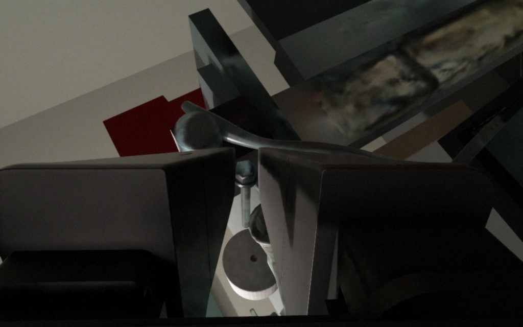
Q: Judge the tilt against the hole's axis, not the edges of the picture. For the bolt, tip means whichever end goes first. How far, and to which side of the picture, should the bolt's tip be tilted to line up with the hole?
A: 3° to the right
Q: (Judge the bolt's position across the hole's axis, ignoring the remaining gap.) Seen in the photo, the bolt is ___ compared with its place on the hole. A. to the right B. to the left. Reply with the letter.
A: B
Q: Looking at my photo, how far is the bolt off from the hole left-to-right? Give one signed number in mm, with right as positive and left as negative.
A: -2 mm
